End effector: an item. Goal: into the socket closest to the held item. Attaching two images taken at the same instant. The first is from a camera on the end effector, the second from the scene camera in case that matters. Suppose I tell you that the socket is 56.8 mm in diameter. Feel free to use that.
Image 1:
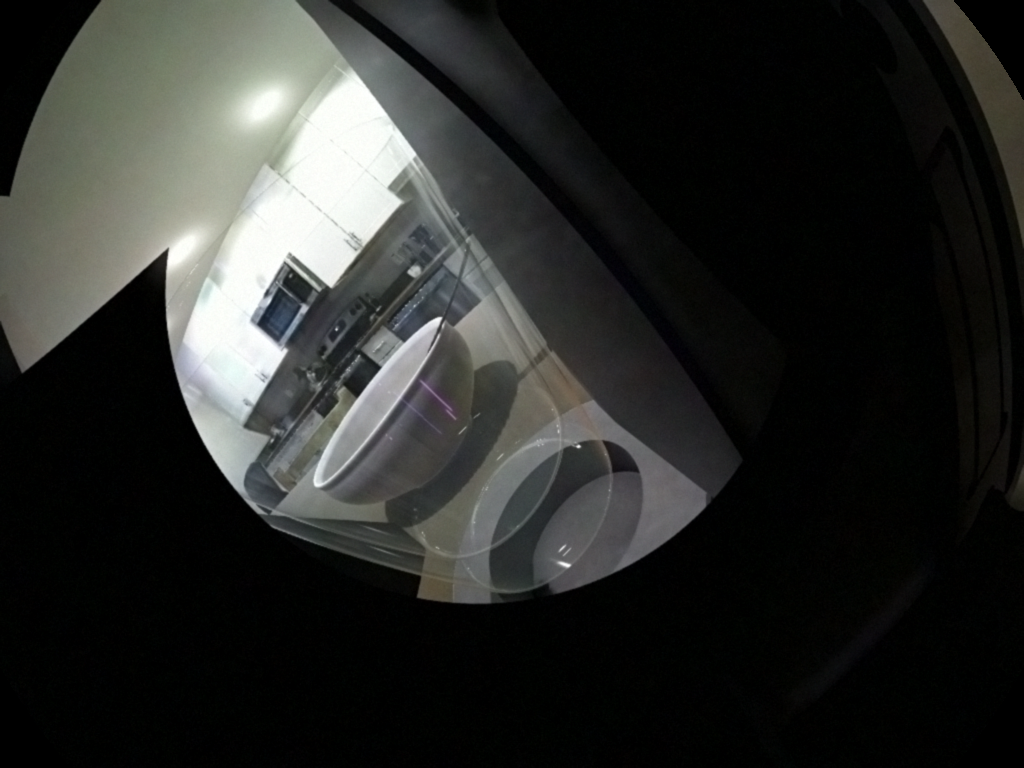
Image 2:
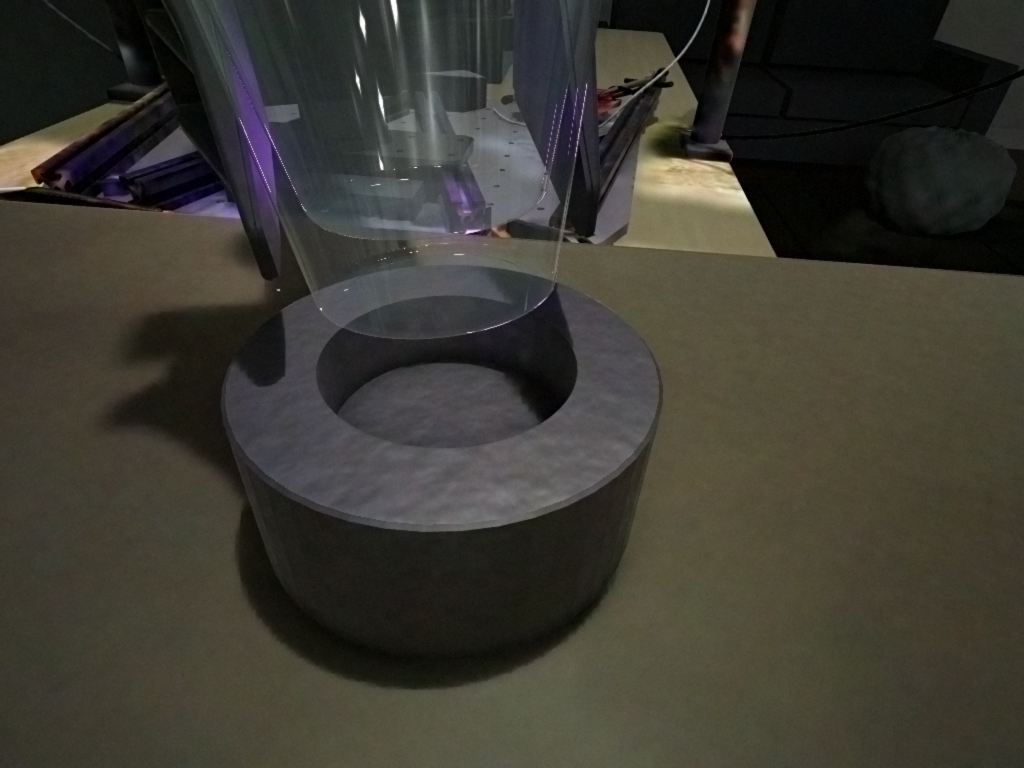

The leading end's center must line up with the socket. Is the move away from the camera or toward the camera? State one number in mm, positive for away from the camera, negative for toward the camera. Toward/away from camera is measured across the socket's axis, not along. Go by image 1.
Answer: 4.9
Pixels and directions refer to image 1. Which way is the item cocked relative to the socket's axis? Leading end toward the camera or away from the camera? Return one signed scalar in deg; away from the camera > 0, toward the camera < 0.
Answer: 7.8
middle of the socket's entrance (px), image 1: [557, 520]
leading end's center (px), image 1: [529, 503]
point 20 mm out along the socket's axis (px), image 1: [509, 487]
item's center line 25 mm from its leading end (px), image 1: [463, 454]
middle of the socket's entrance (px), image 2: [449, 358]
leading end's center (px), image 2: [438, 288]
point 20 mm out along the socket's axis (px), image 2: [447, 277]
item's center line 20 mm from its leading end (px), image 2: [426, 191]
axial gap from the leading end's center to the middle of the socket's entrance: 15.2 mm
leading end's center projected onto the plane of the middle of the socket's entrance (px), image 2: [440, 347]
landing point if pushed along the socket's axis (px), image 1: [565, 528]
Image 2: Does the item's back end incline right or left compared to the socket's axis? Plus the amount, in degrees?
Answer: 4.4 degrees left
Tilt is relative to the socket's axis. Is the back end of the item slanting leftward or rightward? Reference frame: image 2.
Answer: It slants leftward.
